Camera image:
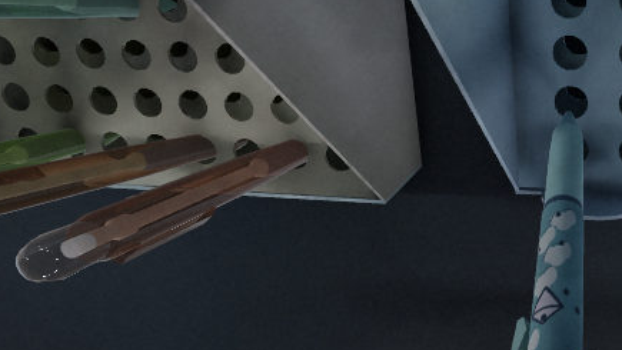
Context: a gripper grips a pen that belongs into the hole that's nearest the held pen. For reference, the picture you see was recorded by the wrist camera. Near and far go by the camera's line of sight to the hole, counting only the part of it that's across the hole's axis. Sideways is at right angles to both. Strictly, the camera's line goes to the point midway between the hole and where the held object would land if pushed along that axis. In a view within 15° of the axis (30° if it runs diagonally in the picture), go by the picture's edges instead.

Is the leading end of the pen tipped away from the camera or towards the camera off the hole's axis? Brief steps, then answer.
Leading end at (568, 113)
50 mm back along its center line: (563, 210)
If it were straight, that would be at (533, 175)
The difference has a component of 18.8 px away from the camera
At about 3.38 px/mm, that's 18.8 / 3.38 = 5.6 mm
Its back end leans asin(5.6 / 50) = 6° that way, so its leading end points towards the camera
=> towards

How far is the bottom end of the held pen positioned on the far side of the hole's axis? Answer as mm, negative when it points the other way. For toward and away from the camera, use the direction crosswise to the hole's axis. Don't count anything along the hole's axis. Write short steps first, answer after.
Leading end at (568, 113), hole at (571, 102)
Gap along the axis ≈ 5.0 mm
Pushed straight in, it lands at (571, 108)
Its miss has a component of 5.0 px away from the camera
Scale that way ≈ 2.76 px/mm
Offset = 5.0 / 2.76 = 1.8 mm
=> 1.8
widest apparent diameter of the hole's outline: 35 px
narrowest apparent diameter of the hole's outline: 32 px
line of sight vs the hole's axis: 21°
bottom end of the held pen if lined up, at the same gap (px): (568, 107)
